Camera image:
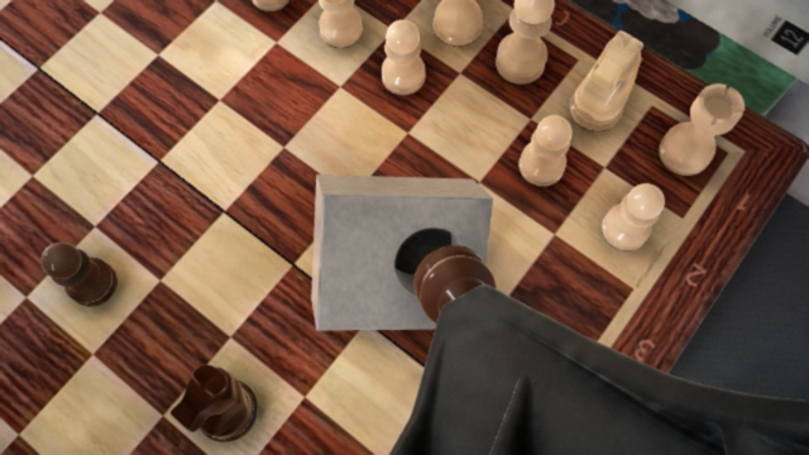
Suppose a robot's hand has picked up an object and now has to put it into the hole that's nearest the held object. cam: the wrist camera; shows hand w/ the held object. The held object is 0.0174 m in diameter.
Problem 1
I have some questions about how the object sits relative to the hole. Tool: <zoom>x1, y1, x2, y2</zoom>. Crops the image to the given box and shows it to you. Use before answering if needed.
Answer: <zoom>330, 170, 510, 350</zoom>
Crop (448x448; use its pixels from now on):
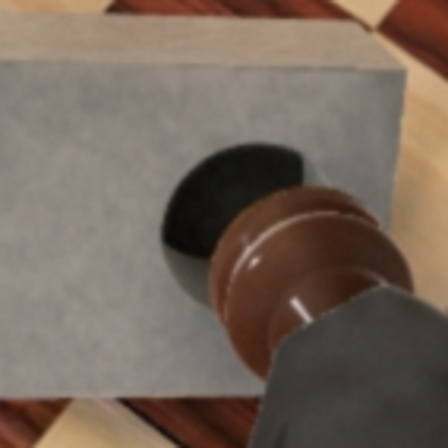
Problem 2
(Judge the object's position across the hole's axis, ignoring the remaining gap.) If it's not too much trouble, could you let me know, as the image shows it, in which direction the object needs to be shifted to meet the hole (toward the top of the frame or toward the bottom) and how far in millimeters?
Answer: Toward the bottom of the frame, 3.5 mm
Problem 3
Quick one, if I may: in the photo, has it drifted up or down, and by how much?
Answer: Up, 3.5 mm
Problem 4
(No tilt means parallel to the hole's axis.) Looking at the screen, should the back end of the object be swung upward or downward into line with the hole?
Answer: upward
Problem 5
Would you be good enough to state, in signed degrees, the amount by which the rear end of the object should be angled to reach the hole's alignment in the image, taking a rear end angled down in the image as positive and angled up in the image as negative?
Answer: -6°
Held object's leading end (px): (299, 271)
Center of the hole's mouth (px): (251, 230)
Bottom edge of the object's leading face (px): (295, 352)
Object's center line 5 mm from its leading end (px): (315, 296)
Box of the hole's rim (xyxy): [162, 143, 340, 315]
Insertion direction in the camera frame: [-0.18, -0.30, 0.93]
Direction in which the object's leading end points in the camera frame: [-0.23, -0.39, 0.89]
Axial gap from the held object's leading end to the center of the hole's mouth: 20.1 mm
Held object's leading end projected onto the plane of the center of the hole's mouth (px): (252, 198)
